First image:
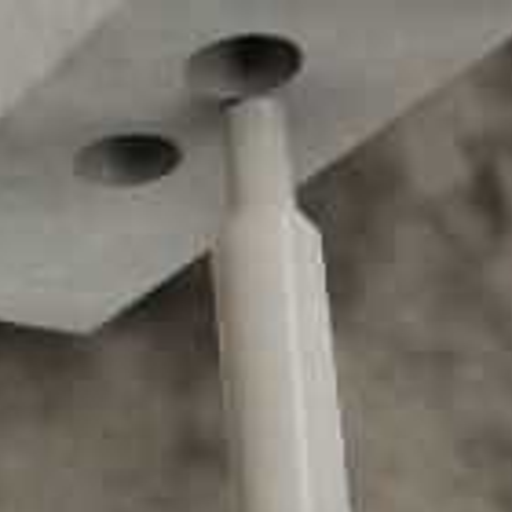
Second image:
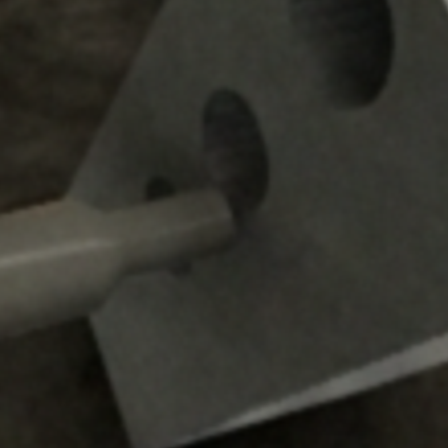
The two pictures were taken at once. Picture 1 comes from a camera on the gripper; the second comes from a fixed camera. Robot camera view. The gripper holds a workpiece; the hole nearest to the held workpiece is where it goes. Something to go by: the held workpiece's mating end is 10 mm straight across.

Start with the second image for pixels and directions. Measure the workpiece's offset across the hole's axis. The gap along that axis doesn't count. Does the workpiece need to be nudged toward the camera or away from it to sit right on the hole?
Toward it

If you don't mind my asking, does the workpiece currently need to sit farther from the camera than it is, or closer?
closer

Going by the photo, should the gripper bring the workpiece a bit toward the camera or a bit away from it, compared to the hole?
A bit toward the camera, 2.9 mm.

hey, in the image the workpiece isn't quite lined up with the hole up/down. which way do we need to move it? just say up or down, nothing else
up
